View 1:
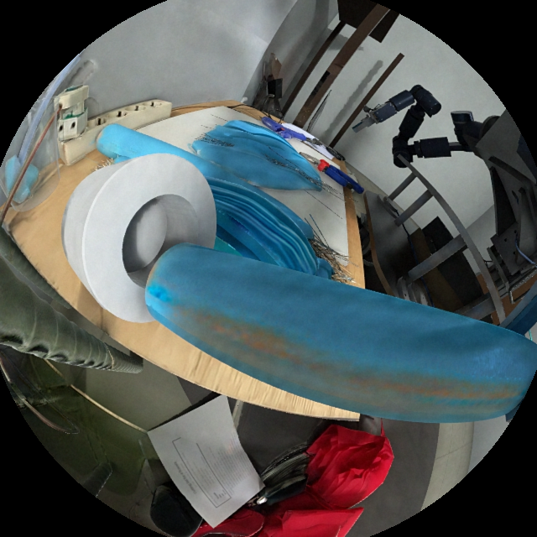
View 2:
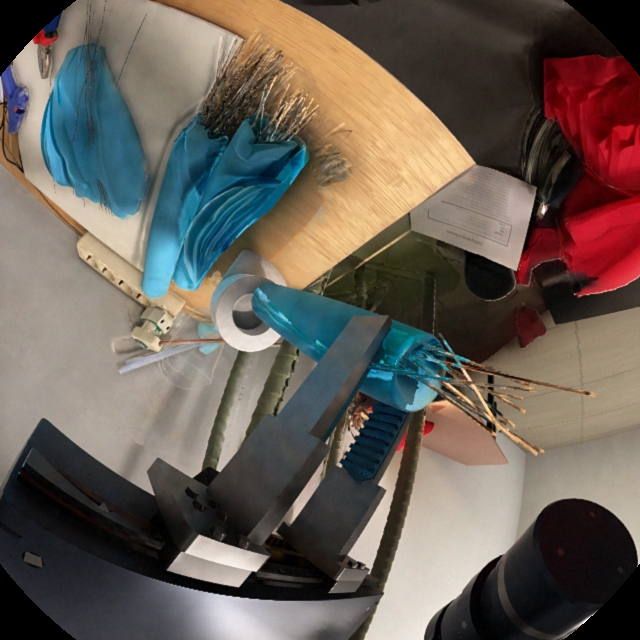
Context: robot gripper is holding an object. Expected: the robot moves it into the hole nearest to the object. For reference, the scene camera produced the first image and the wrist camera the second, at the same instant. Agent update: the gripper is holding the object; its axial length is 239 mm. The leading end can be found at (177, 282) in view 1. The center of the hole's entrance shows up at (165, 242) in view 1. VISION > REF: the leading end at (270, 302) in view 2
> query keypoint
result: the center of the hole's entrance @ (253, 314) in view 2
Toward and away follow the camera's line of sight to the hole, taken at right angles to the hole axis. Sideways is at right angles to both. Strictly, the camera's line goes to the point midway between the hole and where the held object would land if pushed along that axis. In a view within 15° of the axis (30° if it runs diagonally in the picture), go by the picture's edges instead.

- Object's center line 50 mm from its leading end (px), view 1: (284, 324)
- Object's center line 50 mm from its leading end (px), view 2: (290, 312)
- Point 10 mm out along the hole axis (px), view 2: (256, 316)
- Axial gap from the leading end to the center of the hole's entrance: 3 mm
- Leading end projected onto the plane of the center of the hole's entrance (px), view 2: (269, 302)
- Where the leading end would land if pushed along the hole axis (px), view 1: (173, 280)
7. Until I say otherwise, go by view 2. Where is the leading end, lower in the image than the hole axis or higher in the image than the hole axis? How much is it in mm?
Higher, 17 mm
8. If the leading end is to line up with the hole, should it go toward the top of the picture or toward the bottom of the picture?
Down
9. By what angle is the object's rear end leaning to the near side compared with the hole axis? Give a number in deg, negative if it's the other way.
1
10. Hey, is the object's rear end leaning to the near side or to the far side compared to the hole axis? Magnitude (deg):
Near side, 1°
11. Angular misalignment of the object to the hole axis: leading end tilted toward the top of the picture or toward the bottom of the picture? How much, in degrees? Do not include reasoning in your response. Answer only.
Up, 1°
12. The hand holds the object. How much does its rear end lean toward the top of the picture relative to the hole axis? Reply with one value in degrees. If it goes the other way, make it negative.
-1
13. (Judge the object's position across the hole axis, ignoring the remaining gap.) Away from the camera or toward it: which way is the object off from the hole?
away
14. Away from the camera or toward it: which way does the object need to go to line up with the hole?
toward
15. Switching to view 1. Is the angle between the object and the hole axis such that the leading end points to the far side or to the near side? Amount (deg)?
Far side, 1°
